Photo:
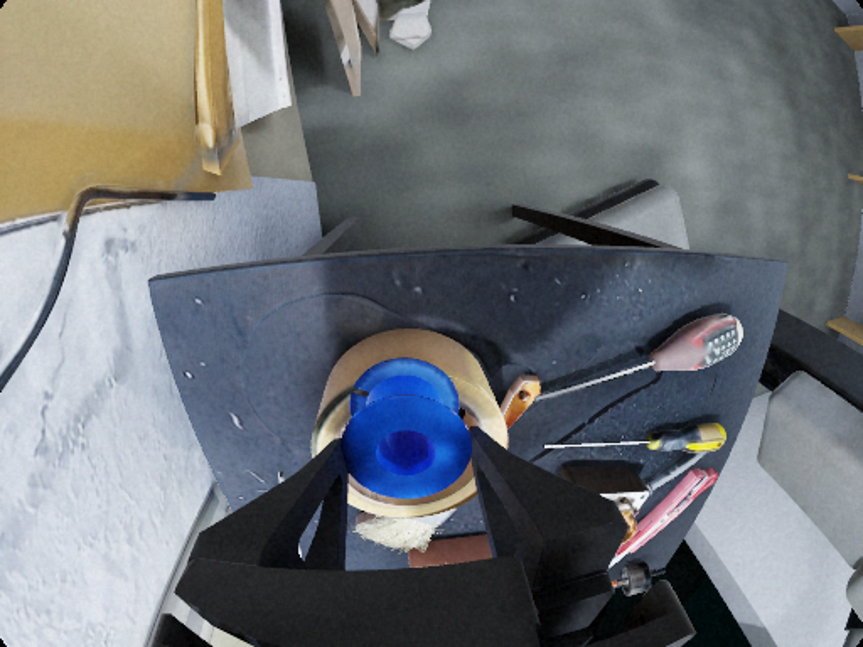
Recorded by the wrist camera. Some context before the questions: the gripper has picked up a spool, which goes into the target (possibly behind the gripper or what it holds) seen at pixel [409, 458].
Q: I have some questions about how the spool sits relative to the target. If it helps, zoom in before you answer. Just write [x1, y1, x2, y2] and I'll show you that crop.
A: [180, 220, 580, 620]
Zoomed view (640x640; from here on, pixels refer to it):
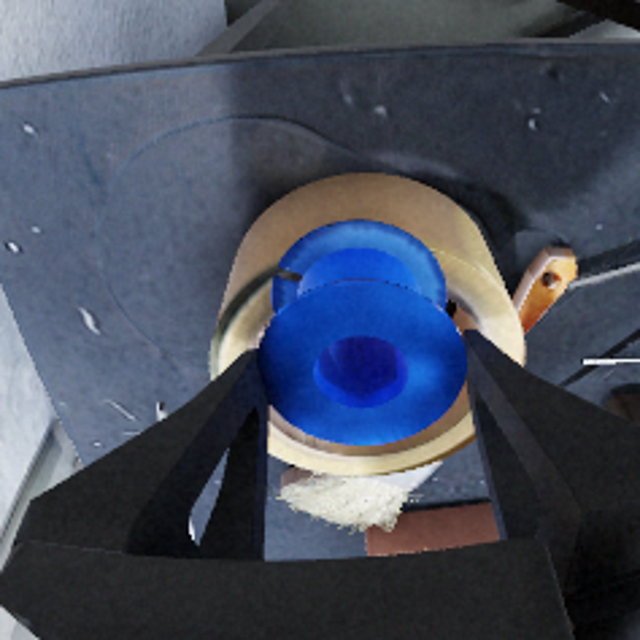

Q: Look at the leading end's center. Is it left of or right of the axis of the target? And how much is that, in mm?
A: left, 1.1 mm

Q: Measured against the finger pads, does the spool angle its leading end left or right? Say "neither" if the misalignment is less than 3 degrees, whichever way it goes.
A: neither

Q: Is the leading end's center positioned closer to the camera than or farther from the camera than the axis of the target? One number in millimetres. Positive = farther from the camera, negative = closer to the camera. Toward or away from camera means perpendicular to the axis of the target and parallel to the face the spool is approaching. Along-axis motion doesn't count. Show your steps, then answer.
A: Leading end at (359, 298), target at (367, 380)
Gap along the axis ≈ 3.6 mm
Pushed straight in, it lands at (358, 291)
Its miss has a component of 89.3 px closer to the camera
Scale that way ≈ 2.5 px/mm
Offset = 89.3 / 2.5 = 35.7 mm
Answer: -35.7

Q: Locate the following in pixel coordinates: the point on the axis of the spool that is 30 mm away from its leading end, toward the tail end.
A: (360, 363)

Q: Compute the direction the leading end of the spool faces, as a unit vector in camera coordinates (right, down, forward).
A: [-0.08, -0.33, 0.94]

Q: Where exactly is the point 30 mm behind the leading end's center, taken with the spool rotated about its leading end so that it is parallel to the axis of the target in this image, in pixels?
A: (363, 367)
